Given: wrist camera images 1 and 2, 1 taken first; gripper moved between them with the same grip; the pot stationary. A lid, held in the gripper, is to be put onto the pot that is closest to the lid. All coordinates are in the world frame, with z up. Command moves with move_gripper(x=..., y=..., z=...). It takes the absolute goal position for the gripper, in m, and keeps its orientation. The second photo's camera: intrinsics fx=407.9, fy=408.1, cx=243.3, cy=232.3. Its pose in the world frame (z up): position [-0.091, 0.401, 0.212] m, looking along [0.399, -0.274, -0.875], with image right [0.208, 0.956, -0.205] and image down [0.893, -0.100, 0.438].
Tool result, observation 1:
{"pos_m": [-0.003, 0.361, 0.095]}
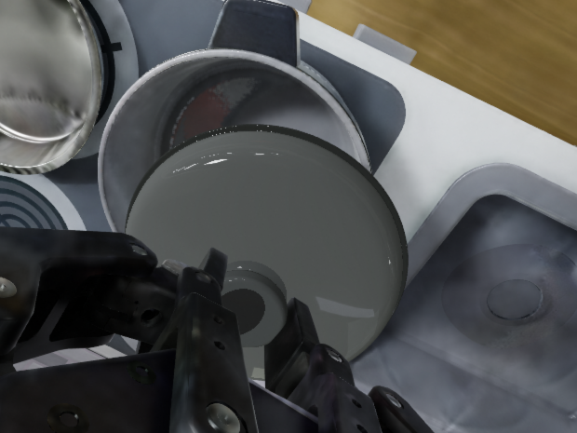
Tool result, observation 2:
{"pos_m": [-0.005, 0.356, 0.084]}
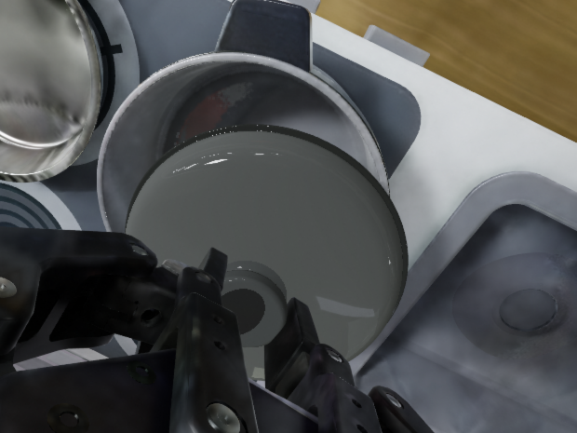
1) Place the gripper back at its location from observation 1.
move_gripper(x=-0.003, y=0.361, z=0.095)
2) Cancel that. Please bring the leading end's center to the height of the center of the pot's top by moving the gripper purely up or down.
move_gripper(x=-0.005, y=0.356, z=0.082)
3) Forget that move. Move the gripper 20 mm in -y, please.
move_gripper(x=-0.005, y=0.336, z=0.084)
